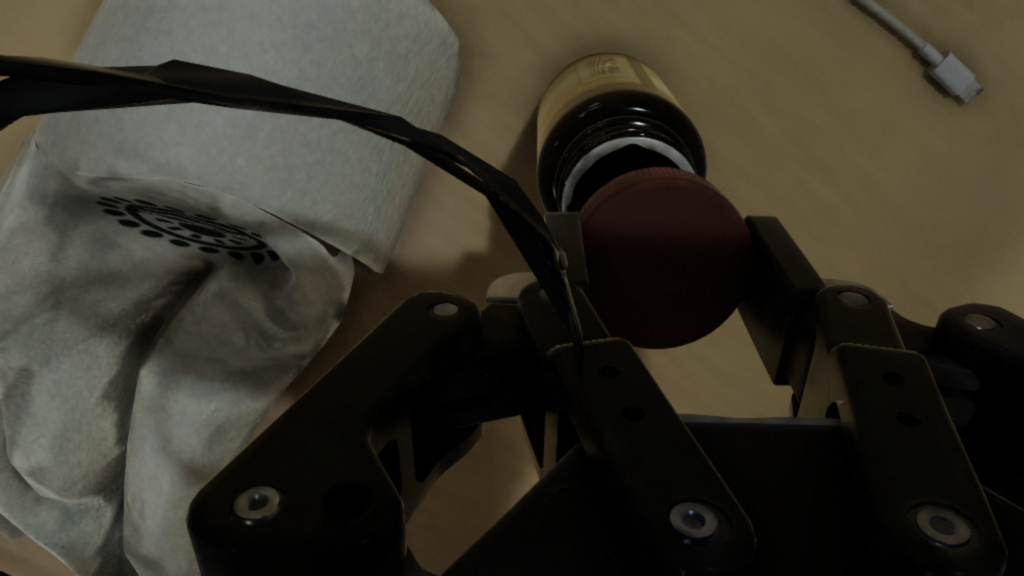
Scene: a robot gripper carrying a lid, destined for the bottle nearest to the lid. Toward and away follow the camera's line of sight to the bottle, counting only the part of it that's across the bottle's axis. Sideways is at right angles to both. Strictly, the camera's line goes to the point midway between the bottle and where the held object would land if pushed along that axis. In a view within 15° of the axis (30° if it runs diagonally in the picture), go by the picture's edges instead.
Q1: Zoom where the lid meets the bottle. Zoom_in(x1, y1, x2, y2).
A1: zoom_in(470, 50, 790, 370)
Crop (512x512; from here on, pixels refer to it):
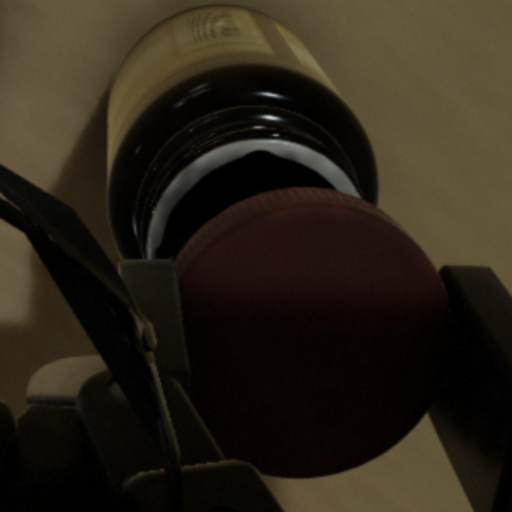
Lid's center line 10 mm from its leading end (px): (305, 347)
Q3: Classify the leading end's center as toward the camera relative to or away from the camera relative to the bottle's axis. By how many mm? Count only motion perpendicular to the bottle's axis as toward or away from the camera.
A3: 6.8 mm away
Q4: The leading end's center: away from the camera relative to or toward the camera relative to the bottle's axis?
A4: Away
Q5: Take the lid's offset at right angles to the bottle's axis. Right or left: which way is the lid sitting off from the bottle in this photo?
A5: right
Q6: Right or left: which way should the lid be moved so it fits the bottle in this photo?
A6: left
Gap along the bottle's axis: 16.1 mm
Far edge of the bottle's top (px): (288, 343)
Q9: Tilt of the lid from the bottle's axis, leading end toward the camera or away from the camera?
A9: Away
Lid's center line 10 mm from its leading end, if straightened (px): (304, 354)
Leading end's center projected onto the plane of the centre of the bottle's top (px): (280, 283)
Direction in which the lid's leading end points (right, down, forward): [0.02, -0.36, 0.93]
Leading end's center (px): (294, 324)
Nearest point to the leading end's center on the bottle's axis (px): (269, 288)
